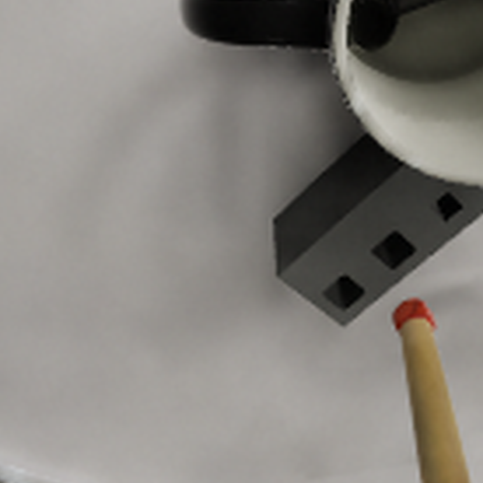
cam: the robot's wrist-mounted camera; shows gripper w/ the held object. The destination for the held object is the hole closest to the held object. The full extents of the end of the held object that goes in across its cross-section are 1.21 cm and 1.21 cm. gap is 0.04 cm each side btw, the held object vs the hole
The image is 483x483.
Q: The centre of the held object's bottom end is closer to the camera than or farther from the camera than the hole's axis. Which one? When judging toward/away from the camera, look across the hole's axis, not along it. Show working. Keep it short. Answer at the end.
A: Leading end at (412, 309), hole at (394, 250)
Gap along the axis ≈ 27.8 mm
Pushed straight in, it lands at (399, 267)
Its miss has a component of 17.2 px farther from the camera
Scale that way ≈ 2.23 px/mm
Offset = 17.2 / 2.23 = 7.7 mm
Answer: Farther
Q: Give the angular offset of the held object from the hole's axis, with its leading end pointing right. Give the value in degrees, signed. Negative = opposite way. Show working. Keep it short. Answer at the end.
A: Leading end at (412, 309)
50 mm back along its center line: (432, 411)
If it were straight, that would be at (441, 407)
The difference has a component of 9.4 px left
At about 3.36 px/mm, that's 9.4 / 3.36 = 2.8 mm
Its rear end leans asin(2.8 / 50) = 3° that way, so its leading end points right
Answer: 3
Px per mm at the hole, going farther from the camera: 2.3
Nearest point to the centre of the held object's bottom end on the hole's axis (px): (406, 291)
